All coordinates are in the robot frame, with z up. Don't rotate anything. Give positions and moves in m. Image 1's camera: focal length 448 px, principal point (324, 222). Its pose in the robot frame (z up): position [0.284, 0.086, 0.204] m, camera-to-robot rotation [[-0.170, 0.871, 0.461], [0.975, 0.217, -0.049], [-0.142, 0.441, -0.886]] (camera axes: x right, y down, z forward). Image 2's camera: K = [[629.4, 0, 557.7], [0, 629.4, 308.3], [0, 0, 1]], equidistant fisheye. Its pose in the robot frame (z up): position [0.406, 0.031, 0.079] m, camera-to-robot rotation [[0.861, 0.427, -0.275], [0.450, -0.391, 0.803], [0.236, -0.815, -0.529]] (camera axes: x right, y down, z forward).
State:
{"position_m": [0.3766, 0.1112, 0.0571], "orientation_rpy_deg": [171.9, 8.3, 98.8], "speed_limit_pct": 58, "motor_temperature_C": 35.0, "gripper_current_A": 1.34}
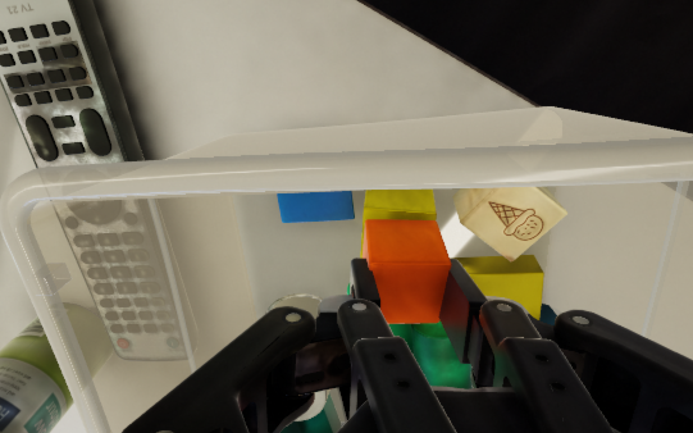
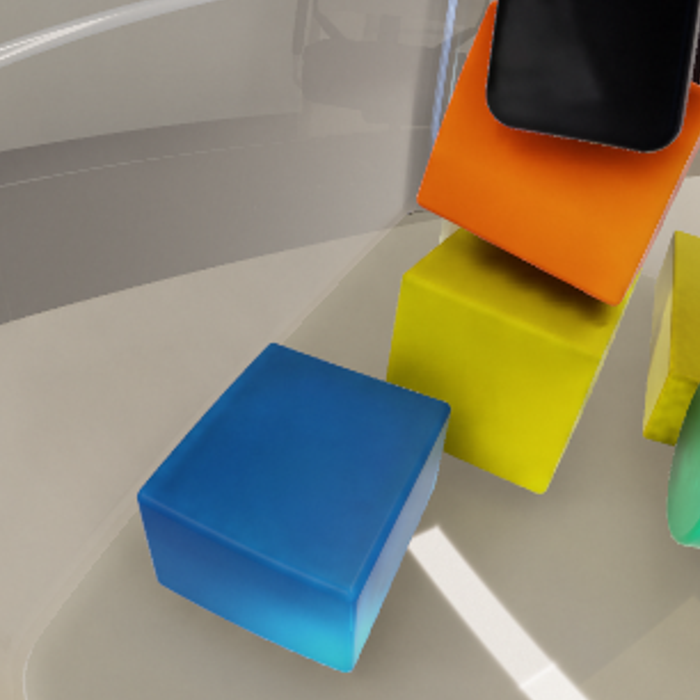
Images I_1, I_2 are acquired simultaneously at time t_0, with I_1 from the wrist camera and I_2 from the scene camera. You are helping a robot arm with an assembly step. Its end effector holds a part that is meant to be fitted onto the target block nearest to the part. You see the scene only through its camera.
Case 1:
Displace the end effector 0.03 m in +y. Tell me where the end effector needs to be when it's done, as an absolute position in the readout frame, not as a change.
[0.3766, 0.1412, 0.0571]

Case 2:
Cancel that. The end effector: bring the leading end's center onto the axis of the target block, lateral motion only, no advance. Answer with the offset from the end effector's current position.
[0.0000, 0.0001, 0.0000]
